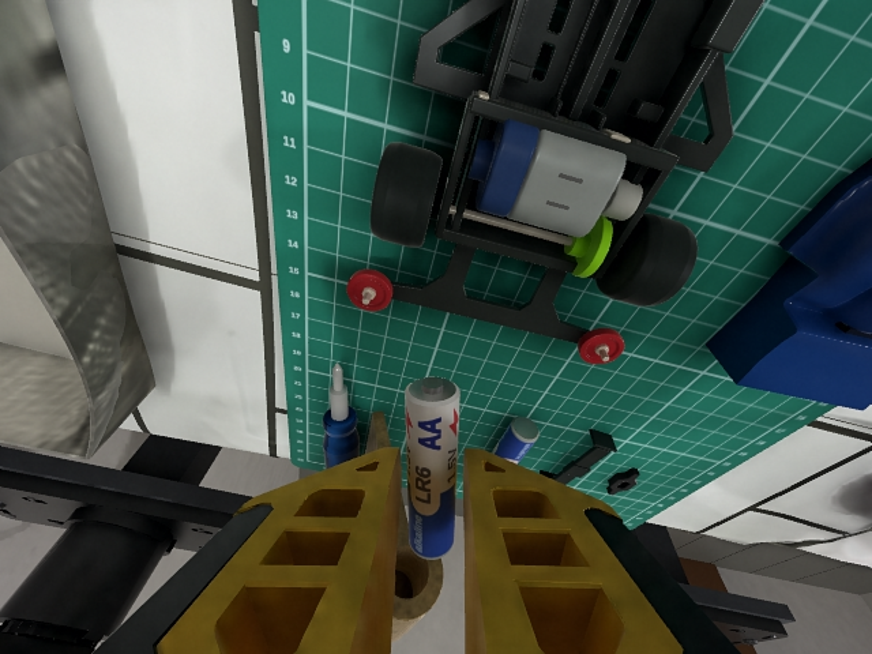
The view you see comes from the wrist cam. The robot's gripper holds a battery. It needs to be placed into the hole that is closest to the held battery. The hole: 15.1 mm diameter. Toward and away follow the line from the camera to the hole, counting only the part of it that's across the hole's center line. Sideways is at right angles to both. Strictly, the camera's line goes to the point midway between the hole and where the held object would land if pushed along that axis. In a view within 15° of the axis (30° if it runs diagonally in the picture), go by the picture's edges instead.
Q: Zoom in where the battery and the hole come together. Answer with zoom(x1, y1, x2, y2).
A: zoom(280, 380, 550, 650)
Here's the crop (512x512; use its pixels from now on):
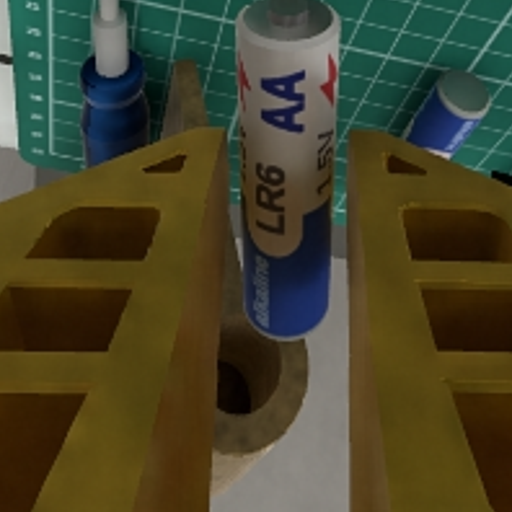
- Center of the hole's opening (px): [240, 361]
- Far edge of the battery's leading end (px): [308, 271]
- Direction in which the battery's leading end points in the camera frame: [-0.01, 0.93, 0.36]
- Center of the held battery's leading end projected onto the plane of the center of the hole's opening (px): [249, 361]
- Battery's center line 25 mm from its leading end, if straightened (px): [329, 234]
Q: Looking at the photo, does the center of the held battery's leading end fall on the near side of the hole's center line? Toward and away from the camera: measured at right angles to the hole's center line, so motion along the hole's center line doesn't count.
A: No
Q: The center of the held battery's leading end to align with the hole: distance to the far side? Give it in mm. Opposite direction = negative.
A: -1.0
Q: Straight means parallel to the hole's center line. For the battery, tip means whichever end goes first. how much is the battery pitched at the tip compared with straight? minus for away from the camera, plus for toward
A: +10.6°
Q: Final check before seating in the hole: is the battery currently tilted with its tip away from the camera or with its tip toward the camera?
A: It is tilted with its tip 10.6° toward the camera.
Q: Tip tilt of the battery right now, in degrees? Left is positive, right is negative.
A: -20.9°
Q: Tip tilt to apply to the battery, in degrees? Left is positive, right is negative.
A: +20.9°
